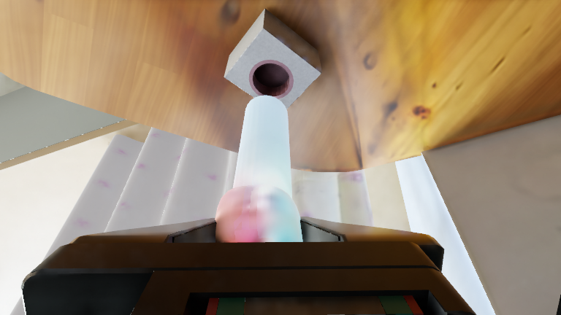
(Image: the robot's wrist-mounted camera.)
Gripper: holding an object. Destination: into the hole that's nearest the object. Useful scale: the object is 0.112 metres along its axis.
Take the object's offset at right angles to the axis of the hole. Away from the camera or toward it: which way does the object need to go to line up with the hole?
away
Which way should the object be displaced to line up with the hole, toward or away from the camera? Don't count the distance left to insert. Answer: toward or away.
away
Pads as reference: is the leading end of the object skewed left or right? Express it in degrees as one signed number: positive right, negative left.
2
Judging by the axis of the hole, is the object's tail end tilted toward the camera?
Yes
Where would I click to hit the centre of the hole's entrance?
[271, 80]
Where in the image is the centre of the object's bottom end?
[266, 113]
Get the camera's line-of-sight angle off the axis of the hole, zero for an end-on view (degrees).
28 degrees
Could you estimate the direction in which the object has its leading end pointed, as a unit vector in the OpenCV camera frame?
[0.00, -0.55, 0.83]
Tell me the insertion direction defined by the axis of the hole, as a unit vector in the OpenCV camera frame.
[0.00, -0.64, 0.77]
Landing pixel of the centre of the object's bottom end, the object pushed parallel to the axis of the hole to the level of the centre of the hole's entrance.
[269, 72]
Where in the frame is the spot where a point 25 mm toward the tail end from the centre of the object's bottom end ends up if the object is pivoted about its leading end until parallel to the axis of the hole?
[265, 140]
